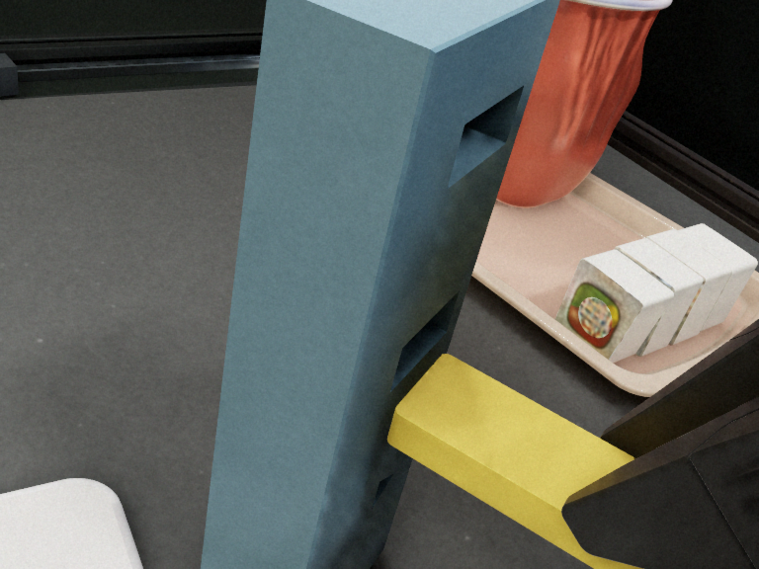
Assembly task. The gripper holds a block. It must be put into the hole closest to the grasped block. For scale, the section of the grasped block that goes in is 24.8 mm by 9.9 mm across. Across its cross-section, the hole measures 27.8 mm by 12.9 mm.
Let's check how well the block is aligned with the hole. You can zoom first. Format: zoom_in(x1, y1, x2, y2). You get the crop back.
zoom_in(260, 209, 620, 569)
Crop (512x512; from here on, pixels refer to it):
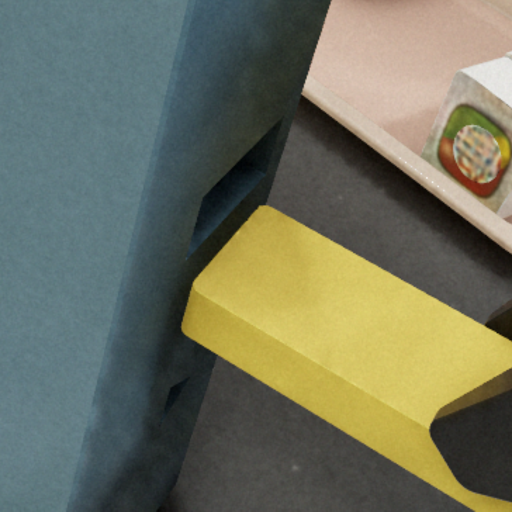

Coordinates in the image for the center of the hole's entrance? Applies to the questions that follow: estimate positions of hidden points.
(236, 185)

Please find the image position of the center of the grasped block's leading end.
(219, 262)

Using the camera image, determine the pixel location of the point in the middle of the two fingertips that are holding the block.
(474, 410)

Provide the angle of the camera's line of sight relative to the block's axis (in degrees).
77.2 degrees

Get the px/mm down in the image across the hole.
6.4

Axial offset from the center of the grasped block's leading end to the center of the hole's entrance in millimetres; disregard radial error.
2.4 mm

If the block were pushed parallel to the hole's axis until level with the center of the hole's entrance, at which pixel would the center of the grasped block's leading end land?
(207, 255)

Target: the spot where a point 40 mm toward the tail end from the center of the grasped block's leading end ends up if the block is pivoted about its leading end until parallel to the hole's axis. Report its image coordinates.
(450, 390)

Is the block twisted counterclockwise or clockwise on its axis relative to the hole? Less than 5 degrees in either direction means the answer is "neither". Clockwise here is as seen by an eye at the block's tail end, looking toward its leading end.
neither

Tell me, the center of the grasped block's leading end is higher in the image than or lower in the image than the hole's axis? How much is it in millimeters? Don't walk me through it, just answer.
lower, 12.0 mm

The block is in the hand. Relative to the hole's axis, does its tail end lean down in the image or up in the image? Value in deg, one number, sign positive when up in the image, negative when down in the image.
-1.1

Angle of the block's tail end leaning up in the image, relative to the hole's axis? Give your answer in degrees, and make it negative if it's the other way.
-1.1

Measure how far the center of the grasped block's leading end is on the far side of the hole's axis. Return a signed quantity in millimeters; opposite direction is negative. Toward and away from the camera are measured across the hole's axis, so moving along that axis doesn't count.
4.8

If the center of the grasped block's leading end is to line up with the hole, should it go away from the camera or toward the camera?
toward

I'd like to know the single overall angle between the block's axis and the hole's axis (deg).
1.1 degrees
